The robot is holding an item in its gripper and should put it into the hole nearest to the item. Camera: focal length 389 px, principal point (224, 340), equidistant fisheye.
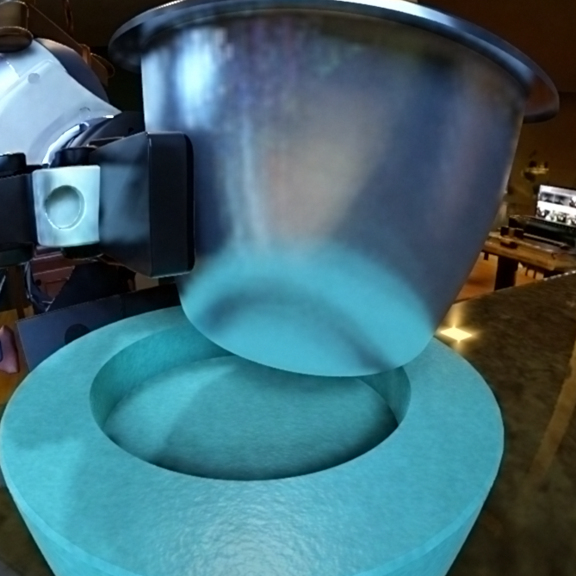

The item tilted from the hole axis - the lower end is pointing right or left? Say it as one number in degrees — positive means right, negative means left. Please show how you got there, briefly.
Lower end at (305, 312)
50 mm back along its center line: (332, 101)
If it were straight, that would be at (303, 102)
The difference has a component of 26.3 px right
At about 4.57 px/mm, that's 26.3 / 4.57 = 5.8 mm
Its upper end leans asin(5.8 / 50) = 7° that way, so its lower end points left
=> -7
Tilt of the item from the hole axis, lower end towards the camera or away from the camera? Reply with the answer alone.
Away
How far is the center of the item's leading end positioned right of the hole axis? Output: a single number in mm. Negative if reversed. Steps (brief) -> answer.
Lower end at (305, 312), hole at (249, 369)
Gap along the axis ≈ 6.6 mm
Pushed straight in, it lands at (305, 337)
Its miss has a component of 54.8 px right
Scale that way ≈ 4.33 px/mm
Offset = 54.8 / 4.33 = 12.7 mm
=> 12.7
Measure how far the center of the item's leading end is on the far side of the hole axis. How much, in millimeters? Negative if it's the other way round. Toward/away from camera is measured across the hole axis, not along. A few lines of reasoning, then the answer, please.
Lower end at (305, 312), hole at (249, 369)
Gap along the axis ≈ 6.6 mm
Pushed straight in, it lands at (305, 337)
Its miss has a component of 32.2 px away from the camera
Scale that way ≈ 1.82 px/mm
Offset = 32.2 / 1.82 = 17.7 mm
=> 17.7
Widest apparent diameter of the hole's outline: 322 px
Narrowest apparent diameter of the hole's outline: 163 px
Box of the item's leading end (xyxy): [185, 272, 421, 382]
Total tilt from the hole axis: 9 degrees
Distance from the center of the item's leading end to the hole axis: 21.7 mm
